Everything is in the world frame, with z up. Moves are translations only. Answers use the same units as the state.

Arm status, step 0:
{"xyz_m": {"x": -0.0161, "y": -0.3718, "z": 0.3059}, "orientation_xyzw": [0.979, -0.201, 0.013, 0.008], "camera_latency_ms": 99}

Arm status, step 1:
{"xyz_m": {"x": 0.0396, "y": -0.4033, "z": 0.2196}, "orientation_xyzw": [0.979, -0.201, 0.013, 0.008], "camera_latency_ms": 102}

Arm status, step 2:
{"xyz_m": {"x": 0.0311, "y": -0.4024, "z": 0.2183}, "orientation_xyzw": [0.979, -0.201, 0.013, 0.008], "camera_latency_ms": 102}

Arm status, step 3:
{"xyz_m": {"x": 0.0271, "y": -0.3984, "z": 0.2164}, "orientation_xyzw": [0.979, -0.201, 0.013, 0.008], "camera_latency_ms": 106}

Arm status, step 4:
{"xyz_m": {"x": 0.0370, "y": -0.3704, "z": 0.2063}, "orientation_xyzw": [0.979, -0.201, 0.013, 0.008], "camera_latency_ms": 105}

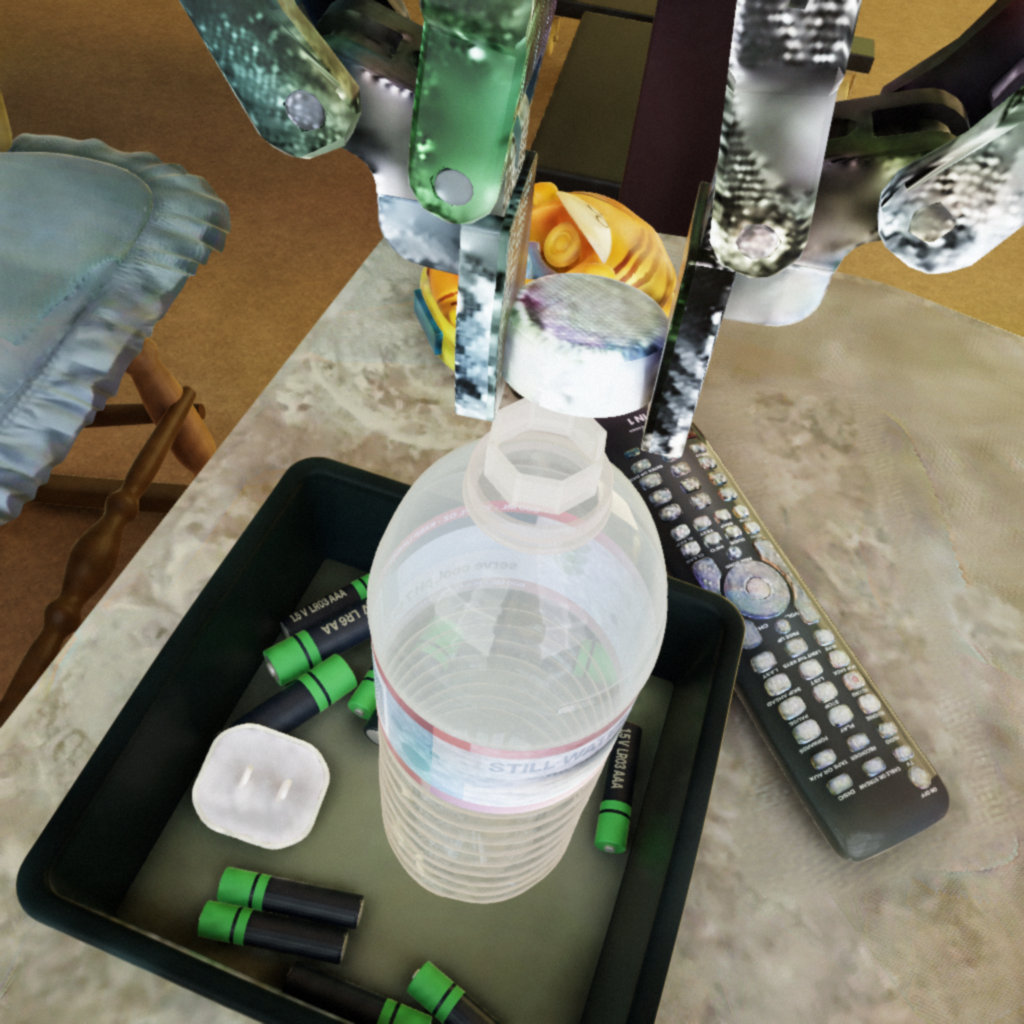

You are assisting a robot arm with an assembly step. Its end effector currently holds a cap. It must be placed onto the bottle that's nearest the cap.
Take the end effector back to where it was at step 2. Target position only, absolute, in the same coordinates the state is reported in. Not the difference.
{"x": 0.0311, "y": -0.4024, "z": 0.2183}

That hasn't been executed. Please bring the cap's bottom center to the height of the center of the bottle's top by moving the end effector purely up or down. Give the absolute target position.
{"x": 0.0370, "y": -0.3704, "z": 0.1916}
